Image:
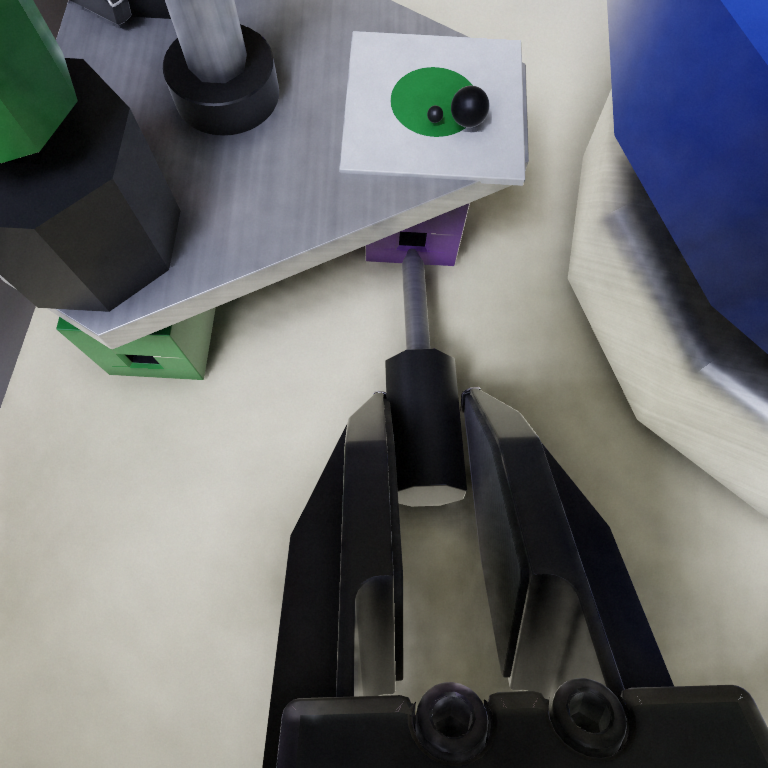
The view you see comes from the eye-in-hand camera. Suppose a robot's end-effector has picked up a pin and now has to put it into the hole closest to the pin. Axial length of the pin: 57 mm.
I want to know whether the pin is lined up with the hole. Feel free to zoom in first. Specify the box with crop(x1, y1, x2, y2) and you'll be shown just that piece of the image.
crop(290, 150, 520, 380)
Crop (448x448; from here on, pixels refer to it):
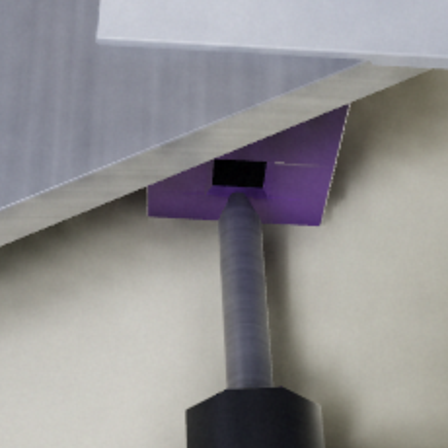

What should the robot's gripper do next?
Tilt the pin's tail end 5° left and 6° to the far side, pivoting on its leading end. Shift the pin 2 mm to the far side. Then push it straight in.
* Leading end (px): (237, 195)
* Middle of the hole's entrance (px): (238, 177)
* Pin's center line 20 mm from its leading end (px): (247, 342)
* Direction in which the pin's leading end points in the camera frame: [-0.03, -0.90, 0.44]
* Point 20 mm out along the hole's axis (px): (231, 329)
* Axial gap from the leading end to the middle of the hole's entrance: 4 mm
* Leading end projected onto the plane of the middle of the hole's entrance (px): (238, 169)
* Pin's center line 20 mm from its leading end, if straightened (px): (229, 351)
